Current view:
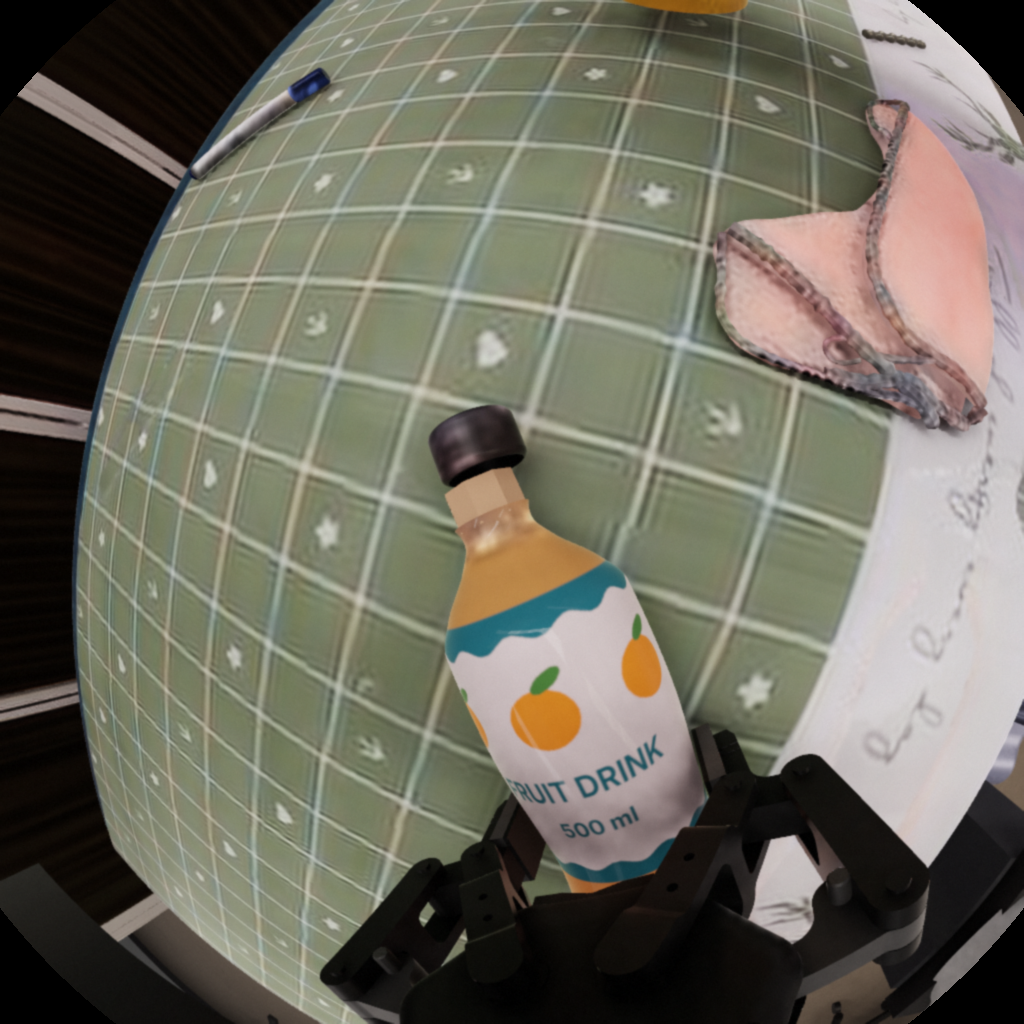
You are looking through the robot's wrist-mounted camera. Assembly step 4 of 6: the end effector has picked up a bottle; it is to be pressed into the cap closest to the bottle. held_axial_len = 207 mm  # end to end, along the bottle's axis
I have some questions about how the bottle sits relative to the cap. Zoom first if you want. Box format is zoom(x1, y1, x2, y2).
zoom(360, 450, 660, 750)
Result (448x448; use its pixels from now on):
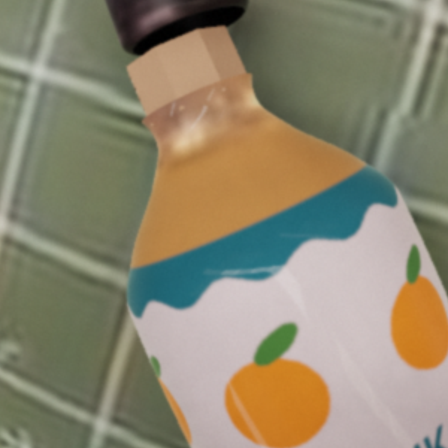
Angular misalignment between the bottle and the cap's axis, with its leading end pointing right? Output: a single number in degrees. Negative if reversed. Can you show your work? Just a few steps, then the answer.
Leading end at (175, 50)
50 mm back along its center line: (267, 260)
If it were straight, that would be at (257, 264)
The difference has a component of 11.1 px right
At about 4.64 px/mm, that's 11.1 / 4.64 = 2.4 mm
Its tail end leans asin(2.4 / 50) = 3° that way, so its leading end points left
Answer: -3
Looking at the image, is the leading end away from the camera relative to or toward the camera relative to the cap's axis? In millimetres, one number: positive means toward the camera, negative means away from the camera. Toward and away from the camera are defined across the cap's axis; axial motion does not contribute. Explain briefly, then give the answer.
Leading end at (175, 50), cap at (189, 31)
Gap along the axis ≈ 2.6 mm
Pushed straight in, it lands at (171, 39)
Its miss has a component of 1.8 px away from the camera
Scale that way ≈ 0.99 px/mm
Offset = 1.8 / 0.99 = 1.8 mm
Answer: -1.8
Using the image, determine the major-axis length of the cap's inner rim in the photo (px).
119 px
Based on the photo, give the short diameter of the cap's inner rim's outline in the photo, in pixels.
26 px
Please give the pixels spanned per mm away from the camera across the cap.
1.0
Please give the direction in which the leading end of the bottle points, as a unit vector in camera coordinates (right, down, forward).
[-0.40, -0.91, 0.12]
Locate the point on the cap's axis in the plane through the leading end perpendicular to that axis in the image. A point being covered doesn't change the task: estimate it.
(193, 42)
